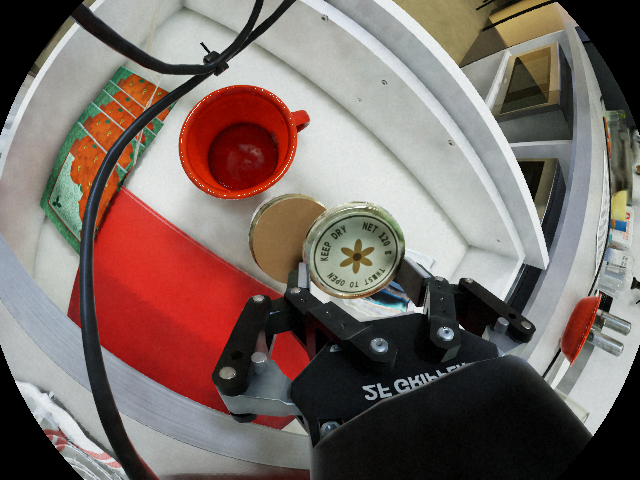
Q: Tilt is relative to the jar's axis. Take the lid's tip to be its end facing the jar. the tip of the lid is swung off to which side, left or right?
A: right

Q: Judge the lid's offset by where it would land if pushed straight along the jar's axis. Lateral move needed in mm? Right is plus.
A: -37 mm

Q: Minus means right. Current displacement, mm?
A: -37 mm

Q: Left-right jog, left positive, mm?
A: 37 mm

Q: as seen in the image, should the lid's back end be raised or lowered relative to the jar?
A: it should be raised.

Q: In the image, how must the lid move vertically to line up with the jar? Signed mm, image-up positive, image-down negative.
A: +4 mm

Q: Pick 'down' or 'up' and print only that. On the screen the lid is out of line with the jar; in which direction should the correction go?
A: up
